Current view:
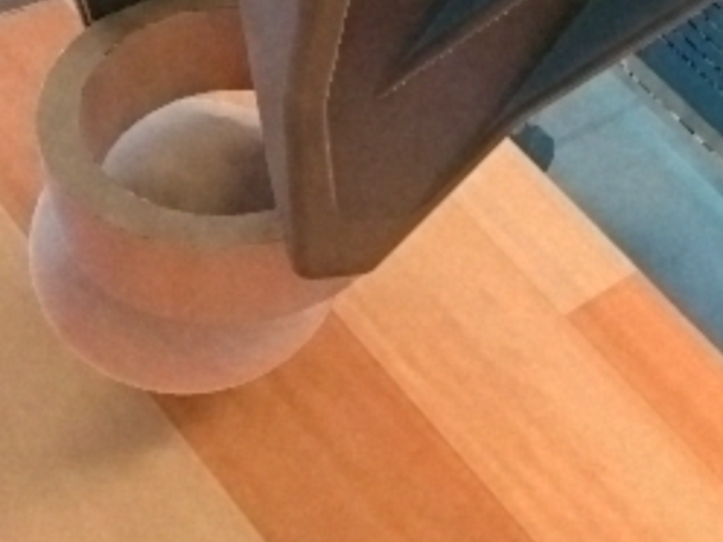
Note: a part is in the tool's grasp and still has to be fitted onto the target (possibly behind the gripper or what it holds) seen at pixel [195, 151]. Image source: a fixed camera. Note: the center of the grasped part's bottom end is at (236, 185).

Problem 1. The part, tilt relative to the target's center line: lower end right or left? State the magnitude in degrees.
right, 3.6°
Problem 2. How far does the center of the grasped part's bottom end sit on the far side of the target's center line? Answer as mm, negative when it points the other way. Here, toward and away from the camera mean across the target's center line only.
-8.3
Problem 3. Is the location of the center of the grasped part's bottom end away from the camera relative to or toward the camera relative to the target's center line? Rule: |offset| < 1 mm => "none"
toward
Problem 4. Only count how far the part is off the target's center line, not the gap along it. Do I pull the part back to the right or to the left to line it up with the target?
left
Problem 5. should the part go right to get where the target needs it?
no
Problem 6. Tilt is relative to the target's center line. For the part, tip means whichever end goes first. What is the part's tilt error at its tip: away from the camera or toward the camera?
The tip is off by 1.6° away from the camera.
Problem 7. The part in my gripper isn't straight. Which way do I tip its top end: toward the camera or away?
Away from the camera.
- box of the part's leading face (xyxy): [54, 64, 406, 325]
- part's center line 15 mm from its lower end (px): (231, 107)
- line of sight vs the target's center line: 40.7°
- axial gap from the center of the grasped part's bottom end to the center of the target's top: 3.1 mm
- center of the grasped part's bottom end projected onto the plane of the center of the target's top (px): (236, 201)
